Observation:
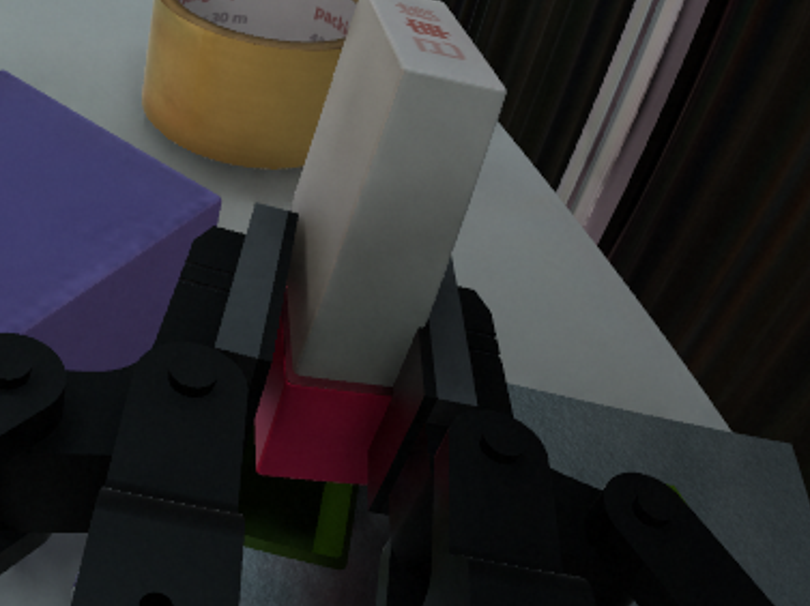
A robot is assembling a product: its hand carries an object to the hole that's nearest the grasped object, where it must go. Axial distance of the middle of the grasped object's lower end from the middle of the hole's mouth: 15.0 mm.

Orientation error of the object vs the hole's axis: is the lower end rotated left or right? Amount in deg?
Left, 1°

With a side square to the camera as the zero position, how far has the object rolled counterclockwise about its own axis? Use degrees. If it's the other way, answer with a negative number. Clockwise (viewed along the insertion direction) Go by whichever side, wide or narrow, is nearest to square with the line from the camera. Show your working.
Across its lower end, its midline runs from (253, 385) to (356, 397)
Square to the camera, that would run from (255, 374) to (356, 409)
So it's rolled about 17° counterclockwise
Answer: 17

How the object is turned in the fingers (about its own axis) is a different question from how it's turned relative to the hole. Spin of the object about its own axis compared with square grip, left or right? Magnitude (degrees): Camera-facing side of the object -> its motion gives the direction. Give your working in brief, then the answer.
Across its lower end, its midline runs from (253, 385) to (356, 397)
Square in the fingers, that would run from (253, 379) to (356, 403)
So it's rolled about 8° right
Answer: Right, 8°

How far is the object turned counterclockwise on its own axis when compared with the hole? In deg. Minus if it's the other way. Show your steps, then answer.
Across its lower end, its midline runs from (253, 385) to (356, 397)
Matched to the hole, that would run from (254, 377) to (356, 405)
So it's rolled about 12° counterclockwise
Answer: 12

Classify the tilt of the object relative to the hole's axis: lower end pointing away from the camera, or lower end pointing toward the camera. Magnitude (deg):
Toward, 5°

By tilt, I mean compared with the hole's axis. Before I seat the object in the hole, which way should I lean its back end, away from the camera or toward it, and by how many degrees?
Toward the camera, by 5 degrees.

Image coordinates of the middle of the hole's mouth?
(298, 446)

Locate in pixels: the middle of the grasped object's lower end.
(305, 391)

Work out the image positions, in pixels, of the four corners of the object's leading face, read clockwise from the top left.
(251, 311), (344, 325), (370, 486), (255, 475)

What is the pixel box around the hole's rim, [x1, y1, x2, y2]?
[212, 351, 368, 559]

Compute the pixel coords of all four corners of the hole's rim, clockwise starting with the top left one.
(263, 351), (368, 379), (341, 559), (212, 526)

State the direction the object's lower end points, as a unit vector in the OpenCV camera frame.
[-0.23, 0.83, 0.50]

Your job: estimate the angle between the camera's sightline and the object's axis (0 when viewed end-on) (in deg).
47°

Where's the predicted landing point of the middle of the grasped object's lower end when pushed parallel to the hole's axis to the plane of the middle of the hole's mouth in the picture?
(288, 445)

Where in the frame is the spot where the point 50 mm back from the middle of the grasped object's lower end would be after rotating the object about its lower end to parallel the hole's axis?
(388, 133)

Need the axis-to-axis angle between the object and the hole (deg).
5°
